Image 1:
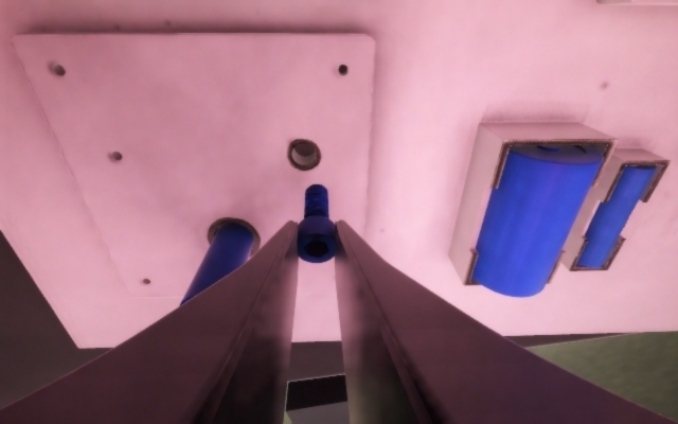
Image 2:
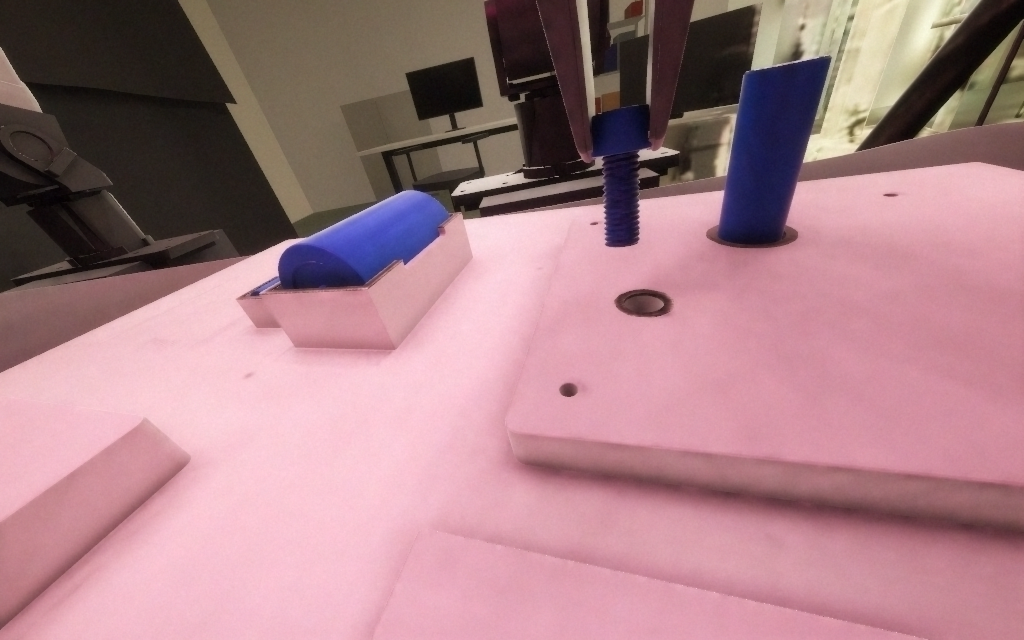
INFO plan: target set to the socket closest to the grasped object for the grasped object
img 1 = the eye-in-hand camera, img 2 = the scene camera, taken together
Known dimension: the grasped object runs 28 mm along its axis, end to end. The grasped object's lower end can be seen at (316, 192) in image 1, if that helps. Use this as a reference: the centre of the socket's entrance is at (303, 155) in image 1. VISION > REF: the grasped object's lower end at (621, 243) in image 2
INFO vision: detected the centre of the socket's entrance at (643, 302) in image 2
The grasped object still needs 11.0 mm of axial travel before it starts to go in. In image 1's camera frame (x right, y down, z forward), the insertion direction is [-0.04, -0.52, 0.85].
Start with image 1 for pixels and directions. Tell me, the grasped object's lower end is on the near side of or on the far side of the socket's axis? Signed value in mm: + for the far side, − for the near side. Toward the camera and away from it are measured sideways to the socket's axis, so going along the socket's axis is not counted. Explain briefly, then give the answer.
Image 1: leading end at (316, 192), socket at (303, 155)
Image 2: leading end at (621, 243), socket at (643, 302)
Let g be the gap along the axis, d the offset away from image 1's camera, and s the offset to the right in image 1
s ≈ 6.0 mm
In image 1 it looks 12.3 mm out along the axis: 0.37 g + 0.93 d - 0.06 s = 12.3
In image 2 it looks 14.3 mm out along the axis: 0.85 g + 0.52 d + 0.02 s = 14.3
Solving: g = 11.0 mm, d = 9.2 mm
So: 9.2

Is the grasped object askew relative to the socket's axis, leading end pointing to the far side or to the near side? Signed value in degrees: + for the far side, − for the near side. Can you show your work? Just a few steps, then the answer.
If it were straight, the grasped object would be seen about 28° from end-on
It's seen about 36° from end-on
Its back end leans 36 - 28 = 8° to the far side, so its leading end points to the near side
So: -8

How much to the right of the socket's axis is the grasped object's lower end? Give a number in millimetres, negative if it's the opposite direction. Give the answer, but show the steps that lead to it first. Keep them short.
Leading end at (316, 192), socket at (303, 155)
Gap along the axis ≈ 11.0 mm
Pushed straight in, it lands at (317, 179)
Its miss has a component of 15.8 px right
Scale that way ≈ 2.65 px/mm
Offset = 15.8 / 2.65 = 6.0 mm
So: 6.0

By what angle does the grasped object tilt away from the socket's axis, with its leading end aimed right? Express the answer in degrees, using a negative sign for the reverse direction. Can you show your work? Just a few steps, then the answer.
Leading end at (316, 192)
20 mm back along its center line: (316, 230)
If it were straight, that would be at (315, 223)
The difference has a component of 2.3 px right
At about 3.25 px/mm, that's 2.3 / 3.25 = 0.7 mm
Its back end leans asin(0.7 / 20) = 2° that way, so its leading end points left
So: -2

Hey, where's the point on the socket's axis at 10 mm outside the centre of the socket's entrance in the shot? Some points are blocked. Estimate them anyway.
(302, 165)

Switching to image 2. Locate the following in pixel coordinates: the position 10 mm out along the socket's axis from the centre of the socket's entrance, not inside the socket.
(645, 263)

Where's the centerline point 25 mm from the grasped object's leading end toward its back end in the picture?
(619, 127)

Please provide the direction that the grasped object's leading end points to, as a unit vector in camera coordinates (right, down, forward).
[0.16, 0.90, 0.41]

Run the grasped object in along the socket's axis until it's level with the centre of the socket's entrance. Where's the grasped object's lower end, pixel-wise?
(621, 283)

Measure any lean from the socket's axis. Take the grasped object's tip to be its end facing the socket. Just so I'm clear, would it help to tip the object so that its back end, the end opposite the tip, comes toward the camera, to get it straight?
Yes
